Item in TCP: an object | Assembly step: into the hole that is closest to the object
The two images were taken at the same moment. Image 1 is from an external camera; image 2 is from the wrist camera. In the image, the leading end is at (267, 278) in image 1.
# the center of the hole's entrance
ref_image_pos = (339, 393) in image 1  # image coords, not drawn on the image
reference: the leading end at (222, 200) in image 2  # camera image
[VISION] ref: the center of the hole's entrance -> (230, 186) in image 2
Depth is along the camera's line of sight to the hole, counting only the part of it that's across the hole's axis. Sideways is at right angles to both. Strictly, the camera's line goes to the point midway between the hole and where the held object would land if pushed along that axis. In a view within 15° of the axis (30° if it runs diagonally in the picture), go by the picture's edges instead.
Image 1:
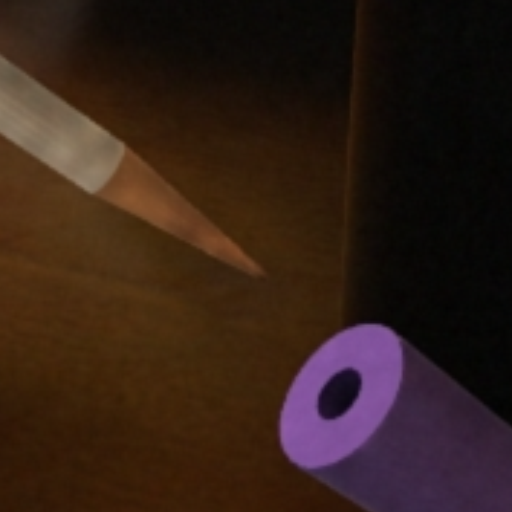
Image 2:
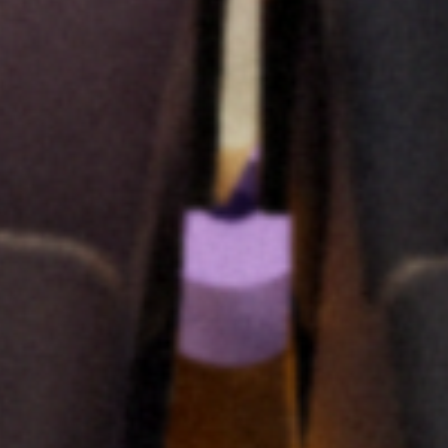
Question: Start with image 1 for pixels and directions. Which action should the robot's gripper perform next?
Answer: Swing the object's tail end 3 deg up in the image and 3 deg closer to the camera, pivoting on its leading end. Shift the object 5.8 mm down in the image and 3.6 mm farther from the camera. Then guide it straight in.
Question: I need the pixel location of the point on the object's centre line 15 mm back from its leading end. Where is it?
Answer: (155, 201)
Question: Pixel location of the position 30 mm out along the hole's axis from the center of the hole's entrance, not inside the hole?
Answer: (152, 259)
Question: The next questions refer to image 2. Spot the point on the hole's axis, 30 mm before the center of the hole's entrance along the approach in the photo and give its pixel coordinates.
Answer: (231, 93)
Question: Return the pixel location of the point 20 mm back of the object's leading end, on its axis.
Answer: (229, 120)
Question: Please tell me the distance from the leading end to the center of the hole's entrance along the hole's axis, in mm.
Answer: 19.6
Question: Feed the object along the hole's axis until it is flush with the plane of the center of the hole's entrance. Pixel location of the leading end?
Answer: (222, 253)
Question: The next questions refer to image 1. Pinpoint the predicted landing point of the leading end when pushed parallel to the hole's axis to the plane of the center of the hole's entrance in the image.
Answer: (381, 366)
